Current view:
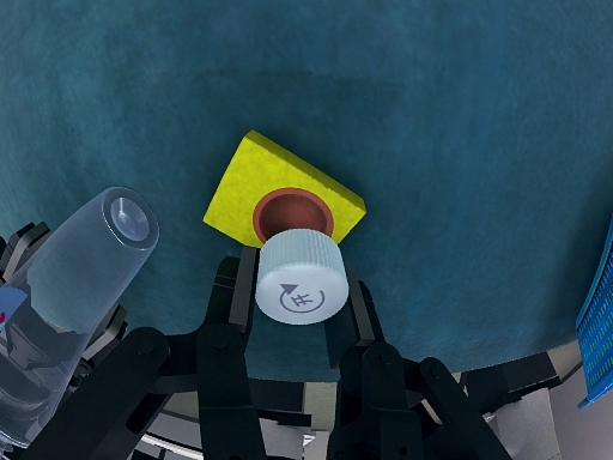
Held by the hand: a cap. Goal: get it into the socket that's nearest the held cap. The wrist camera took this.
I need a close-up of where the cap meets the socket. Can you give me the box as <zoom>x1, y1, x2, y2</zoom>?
<zoom>200, 110, 410, 320</zoom>
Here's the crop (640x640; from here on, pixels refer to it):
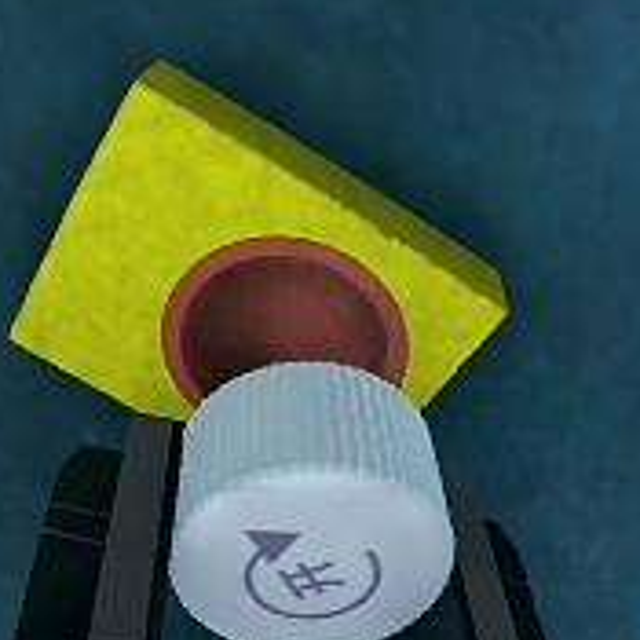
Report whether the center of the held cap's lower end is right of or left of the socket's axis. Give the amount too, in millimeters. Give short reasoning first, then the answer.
Leading end at (305, 464), socket at (282, 350)
Gap along the axis ≈ 29.3 mm
Pushed straight in, it lands at (321, 340)
Its miss has a component of 36.8 px right
Scale that way ≈ 6.47 px/mm
Offset = 36.8 / 6.47 = 5.7 mm
=> 5.7 mm right
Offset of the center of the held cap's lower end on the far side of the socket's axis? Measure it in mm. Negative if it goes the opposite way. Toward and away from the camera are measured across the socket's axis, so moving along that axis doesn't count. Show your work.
Leading end at (305, 464), socket at (282, 350)
Gap along the axis ≈ 29.3 mm
Pushed straight in, it lands at (321, 340)
Its miss has a component of 16.6 px closer to the camera
Scale that way ≈ 5.45 px/mm
Offset = 16.6 / 5.45 = 3.0 mm
=> -3.0
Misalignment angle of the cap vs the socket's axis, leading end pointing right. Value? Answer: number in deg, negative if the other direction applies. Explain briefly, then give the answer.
Leading end at (305, 464)
10 mm back along its center line: (308, 522)
If it were straight, that would be at (297, 520)
The difference has a component of 11.5 px right
At about 8.7 px/mm, that's 11.5 / 8.7 = 1.3 mm
Its rear end leans asin(1.3 / 10) = 7° that way, so its leading end points left
=> -7
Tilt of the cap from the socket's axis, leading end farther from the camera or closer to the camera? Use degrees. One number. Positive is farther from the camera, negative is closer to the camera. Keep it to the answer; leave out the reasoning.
0
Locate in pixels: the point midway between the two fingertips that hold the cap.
(285, 527)
